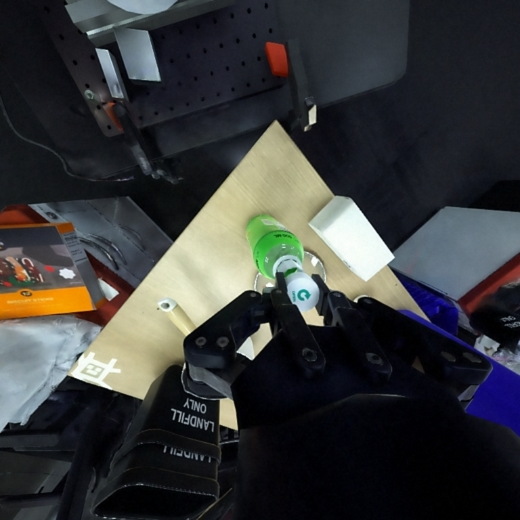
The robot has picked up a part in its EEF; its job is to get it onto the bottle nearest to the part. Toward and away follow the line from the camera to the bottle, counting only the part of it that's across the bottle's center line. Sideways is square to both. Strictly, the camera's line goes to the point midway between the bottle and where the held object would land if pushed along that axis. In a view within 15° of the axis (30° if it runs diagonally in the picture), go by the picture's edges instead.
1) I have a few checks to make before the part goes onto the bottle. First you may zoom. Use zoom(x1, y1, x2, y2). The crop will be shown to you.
zoom(240, 230, 340, 330)
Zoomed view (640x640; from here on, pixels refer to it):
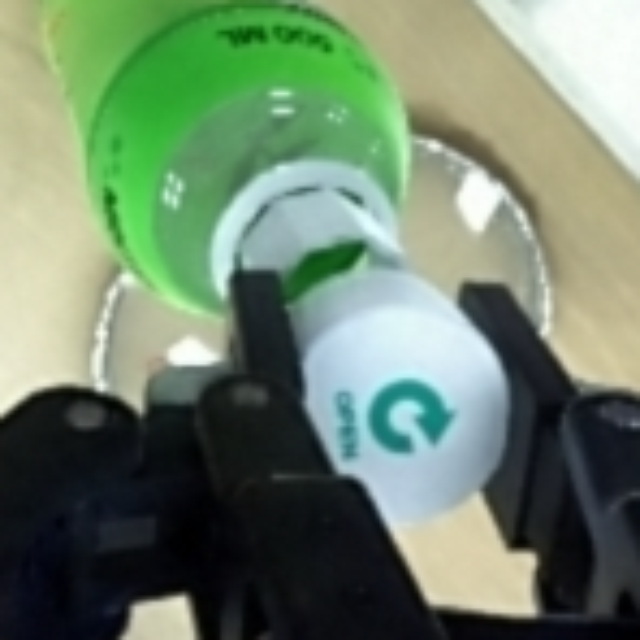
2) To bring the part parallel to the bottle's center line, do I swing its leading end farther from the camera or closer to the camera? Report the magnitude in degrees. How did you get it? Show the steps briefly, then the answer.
Leading end at x=368, y=367
20 mm back along its center line: x=397, y=415
If it were straight, that would be at x=421, y=449
The difference has a component of 36.3 px closer to the camera
At about 6.21 px/mm, that's 36.3 / 6.21 = 5.8 mm
Its back end leans asin(5.8 / 20) = 17° that way, so its leading end points farther from the camera
=> 17° closer
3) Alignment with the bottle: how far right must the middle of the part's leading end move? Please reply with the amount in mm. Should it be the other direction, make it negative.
1.8
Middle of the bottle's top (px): x=341, y=303
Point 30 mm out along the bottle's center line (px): x=413, y=412
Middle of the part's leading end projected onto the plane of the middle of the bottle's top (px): x=340, y=324
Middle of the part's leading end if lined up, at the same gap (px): x=369, y=345
